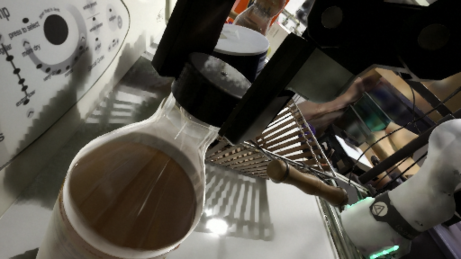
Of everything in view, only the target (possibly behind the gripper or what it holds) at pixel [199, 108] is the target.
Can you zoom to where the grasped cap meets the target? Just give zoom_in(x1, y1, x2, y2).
zoom_in(150, 50, 270, 170)
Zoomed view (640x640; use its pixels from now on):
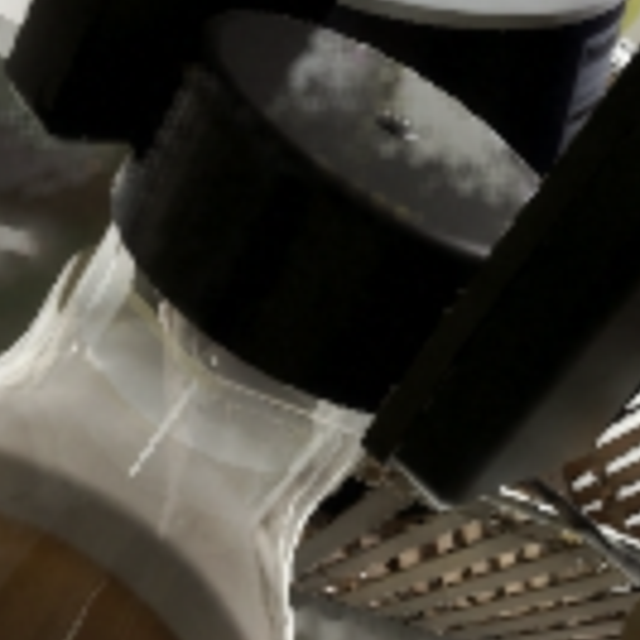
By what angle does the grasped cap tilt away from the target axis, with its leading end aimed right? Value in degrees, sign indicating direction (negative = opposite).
+4
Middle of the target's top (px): [264, 309]
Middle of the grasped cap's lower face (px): [307, 279]
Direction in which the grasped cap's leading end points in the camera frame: [-0.51, 0.71, 0.49]
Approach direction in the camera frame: [-0.56, 0.65, 0.51]
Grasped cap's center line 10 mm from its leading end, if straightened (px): [381, 176]
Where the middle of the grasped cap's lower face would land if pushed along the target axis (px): [285, 309]
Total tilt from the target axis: 5°
